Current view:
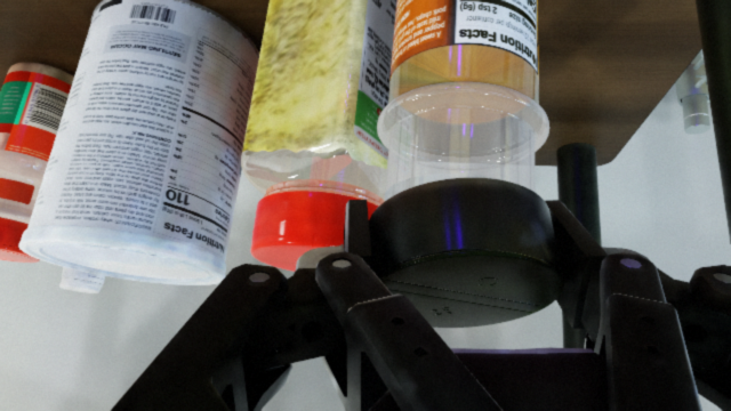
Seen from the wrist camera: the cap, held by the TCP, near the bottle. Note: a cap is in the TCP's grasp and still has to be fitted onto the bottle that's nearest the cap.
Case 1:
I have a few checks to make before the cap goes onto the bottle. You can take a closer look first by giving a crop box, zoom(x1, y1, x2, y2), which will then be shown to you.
zoom(290, 0, 660, 370)
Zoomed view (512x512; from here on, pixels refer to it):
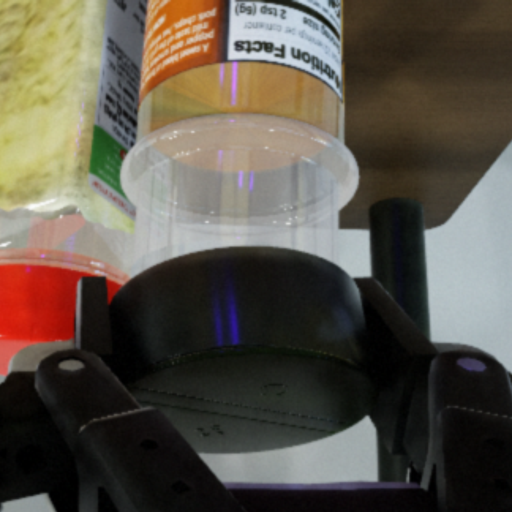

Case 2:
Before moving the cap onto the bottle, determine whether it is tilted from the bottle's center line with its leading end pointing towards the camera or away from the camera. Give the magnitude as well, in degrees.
12° away

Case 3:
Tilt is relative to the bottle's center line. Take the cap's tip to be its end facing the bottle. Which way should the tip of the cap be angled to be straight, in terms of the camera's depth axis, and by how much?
Toward the camera, 12°

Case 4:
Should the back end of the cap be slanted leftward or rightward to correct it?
It should be slanted leftward.

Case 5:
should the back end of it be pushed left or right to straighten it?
left

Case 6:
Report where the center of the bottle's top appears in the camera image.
x=236, y=196

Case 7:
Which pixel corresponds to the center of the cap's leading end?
x=230, y=315

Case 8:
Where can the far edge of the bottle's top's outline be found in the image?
x=234, y=239

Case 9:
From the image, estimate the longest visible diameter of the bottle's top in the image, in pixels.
227

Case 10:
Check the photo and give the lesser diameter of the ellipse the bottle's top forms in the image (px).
101

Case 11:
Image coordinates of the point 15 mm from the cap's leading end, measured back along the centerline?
x=236, y=377

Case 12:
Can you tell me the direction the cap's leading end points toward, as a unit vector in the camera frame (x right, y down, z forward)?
[0.00, -0.85, 0.52]

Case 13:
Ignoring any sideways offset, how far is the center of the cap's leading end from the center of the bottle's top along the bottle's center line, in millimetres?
29.0 mm

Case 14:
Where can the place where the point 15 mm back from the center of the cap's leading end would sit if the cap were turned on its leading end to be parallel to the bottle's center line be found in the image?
x=228, y=382

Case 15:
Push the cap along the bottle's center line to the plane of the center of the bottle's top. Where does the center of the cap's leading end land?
x=234, y=196

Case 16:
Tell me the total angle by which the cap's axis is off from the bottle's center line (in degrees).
14
